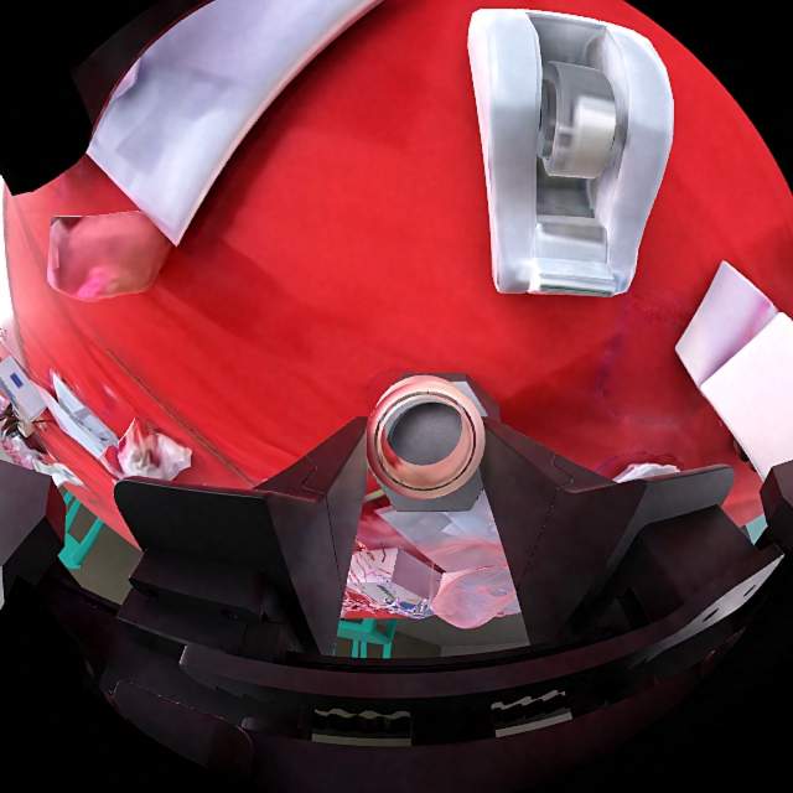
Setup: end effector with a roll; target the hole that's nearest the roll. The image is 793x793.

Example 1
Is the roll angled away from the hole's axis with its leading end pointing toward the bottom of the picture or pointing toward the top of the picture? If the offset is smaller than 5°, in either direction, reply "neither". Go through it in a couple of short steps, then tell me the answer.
Leading end at (423, 427)
10 mm back along its center line: (425, 435)
If it were straight, that would be at (420, 429)
The difference has a component of 6.3 px toward the bottom of the picture
At about 3.15 px/mm, that's 6.3 / 3.15 = 2.0 mm
Its back end leans asin(2.0 / 10) = 12° that way, so its leading end points toward the top of the picture
Answer: Up
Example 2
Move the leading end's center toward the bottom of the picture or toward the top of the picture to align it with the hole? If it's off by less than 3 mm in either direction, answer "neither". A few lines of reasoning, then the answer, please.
Leading end at (423, 427), hole at (431, 448)
Gap along the axis ≈ 18.4 mm
Pushed straight in, it lands at (427, 425)
Its miss has a component of 23.2 px toward the top of the picture
Scale that way ≈ 2.49 px/mm
Offset = 23.2 / 2.49 = 9.3 mm
Answer: Down
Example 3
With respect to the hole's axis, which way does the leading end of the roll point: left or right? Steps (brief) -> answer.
Leading end at (423, 427)
10 mm back along its center line: (425, 435)
If it were straight, that would be at (420, 429)
The difference has a component of 4.1 px right
At about 3.14 px/mm, that's 4.1 / 3.14 = 1.3 mm
Its back end leans asin(1.3 / 10) = 7° that way, so its leading end points left
Answer: Left
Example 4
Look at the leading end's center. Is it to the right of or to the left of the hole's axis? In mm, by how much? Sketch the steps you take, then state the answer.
Leading end at (423, 427), hole at (431, 448)
Gap along the axis ≈ 18.4 mm
Pushed straight in, it lands at (427, 425)
Its miss has a component of 3.4 px left
Scale that way ≈ 2.49 px/mm
Offset = 3.4 / 2.49 = 1.4 mm
Answer: Left, 1.4 mm
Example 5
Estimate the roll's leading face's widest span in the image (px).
103 px
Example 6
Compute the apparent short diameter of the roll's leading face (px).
101 px
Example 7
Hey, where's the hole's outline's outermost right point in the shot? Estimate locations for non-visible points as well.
(478, 448)
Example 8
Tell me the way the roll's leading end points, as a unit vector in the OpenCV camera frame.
[0.04, -0.16, 0.99]
